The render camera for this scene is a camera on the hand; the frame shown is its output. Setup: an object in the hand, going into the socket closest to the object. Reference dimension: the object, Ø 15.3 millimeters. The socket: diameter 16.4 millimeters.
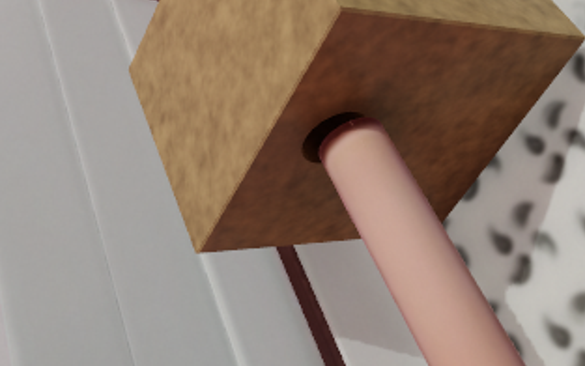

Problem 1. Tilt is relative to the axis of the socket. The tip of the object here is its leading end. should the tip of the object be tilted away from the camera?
yes

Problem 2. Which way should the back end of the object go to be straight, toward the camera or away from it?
Toward the camera, by 2°.

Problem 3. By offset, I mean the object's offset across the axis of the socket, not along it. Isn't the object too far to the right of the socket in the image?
Yes
